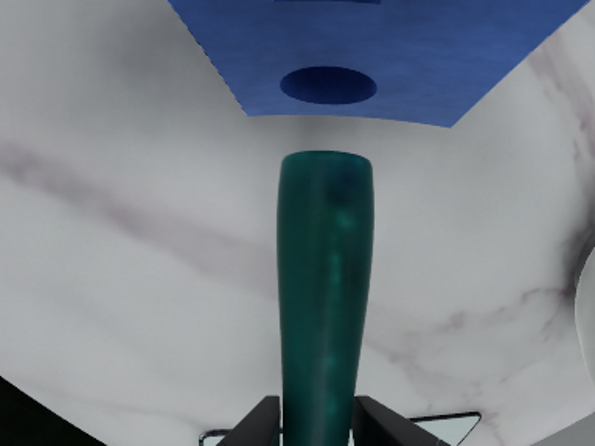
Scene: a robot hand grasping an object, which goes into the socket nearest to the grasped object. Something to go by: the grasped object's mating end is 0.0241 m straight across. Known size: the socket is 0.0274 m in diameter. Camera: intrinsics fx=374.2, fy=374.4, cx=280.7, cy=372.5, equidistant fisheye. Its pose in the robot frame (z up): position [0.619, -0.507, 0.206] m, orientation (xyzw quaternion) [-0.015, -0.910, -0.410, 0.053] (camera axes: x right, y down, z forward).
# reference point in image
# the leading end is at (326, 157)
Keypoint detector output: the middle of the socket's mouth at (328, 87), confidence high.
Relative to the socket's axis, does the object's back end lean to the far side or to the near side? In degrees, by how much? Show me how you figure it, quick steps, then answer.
Leading end at (326, 157)
50 mm back along its center line: (321, 351)
If it were straight, that would be at (318, 355)
The difference has a component of 3.2 px to the far side
At about 1.01 px/mm, that's 3.2 / 1.01 = 3.2 mm
Its back end leans asin(3.2 / 50) = 4° that way, so its leading end points to the near side
Answer: Far side, 4°
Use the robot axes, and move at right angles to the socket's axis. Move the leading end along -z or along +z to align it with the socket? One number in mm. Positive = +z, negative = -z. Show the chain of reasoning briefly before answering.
Move right ≈ 0.3 mm, along [-0.97, -0.05, 0.22]
Move to the far side ≈ 12.2 mm, along [-0.21, 0.50, -0.84]
z: 0.3 × 0.22 + 12.2 × -0.84 = -10.2 mm
Answer: -10.2
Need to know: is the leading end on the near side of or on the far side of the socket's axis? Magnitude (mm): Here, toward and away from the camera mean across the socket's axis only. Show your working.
Leading end at (326, 157), socket at (328, 87)
Gap along the axis ≈ 25.5 mm
Pushed straight in, it lands at (327, 68)
Its miss has a component of 18.6 px to the near side
Scale that way ≈ 1.53 px/mm
Offset = 18.6 / 1.53 = 12.2 mm
Answer: Near side, 12.2 mm
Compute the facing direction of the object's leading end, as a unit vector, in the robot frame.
[-0.04, -0.89, -0.44]
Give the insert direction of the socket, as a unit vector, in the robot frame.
[-0.07, -0.87, -0.50]
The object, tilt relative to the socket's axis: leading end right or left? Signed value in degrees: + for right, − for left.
-1
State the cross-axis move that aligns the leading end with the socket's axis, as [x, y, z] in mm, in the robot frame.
[-2.9, 6.0, -10.2]
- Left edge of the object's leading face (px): (281, 157)
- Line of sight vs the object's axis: 79°
